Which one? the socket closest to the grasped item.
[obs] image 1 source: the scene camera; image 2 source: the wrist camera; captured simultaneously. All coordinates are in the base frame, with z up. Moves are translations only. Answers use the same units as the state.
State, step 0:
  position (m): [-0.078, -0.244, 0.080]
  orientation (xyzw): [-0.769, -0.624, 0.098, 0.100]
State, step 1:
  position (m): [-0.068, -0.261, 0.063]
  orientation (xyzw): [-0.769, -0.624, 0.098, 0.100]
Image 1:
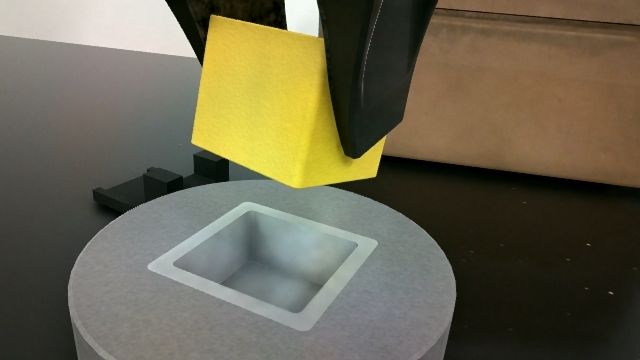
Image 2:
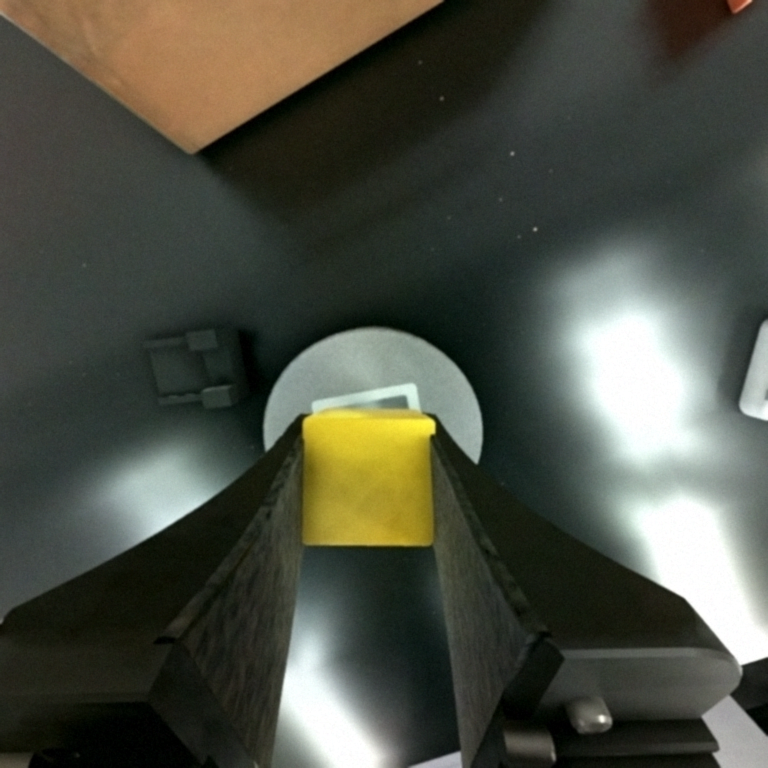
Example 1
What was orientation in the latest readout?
[-0.769, -0.624, 0.098, 0.100]

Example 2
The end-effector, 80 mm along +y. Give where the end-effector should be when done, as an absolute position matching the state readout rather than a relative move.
[-0.068, -0.181, 0.063]
